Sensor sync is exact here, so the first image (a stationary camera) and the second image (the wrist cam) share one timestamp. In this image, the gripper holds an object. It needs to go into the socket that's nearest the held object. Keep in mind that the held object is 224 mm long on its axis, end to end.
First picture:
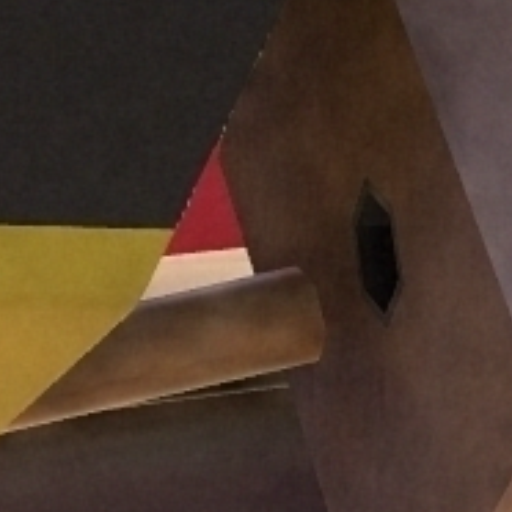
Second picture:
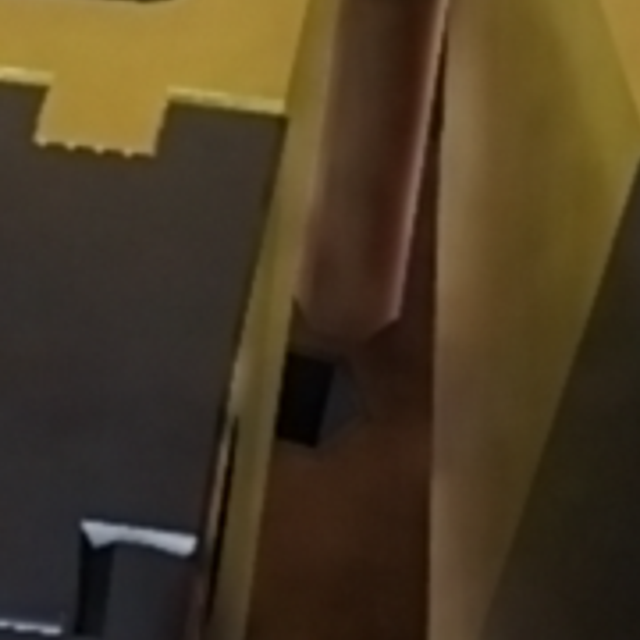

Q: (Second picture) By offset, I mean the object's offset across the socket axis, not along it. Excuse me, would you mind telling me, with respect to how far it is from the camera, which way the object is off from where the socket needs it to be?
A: Too far from the camera
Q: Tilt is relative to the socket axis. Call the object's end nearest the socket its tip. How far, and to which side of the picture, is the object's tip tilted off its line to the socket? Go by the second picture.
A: 4° to the right
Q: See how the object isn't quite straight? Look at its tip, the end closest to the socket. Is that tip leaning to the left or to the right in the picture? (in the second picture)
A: Right
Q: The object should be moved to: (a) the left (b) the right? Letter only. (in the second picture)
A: a
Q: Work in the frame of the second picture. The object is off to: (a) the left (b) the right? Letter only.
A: b
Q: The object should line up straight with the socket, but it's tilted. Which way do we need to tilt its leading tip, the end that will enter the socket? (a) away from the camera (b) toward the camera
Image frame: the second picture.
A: a
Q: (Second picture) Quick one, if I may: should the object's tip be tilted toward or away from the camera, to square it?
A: Away
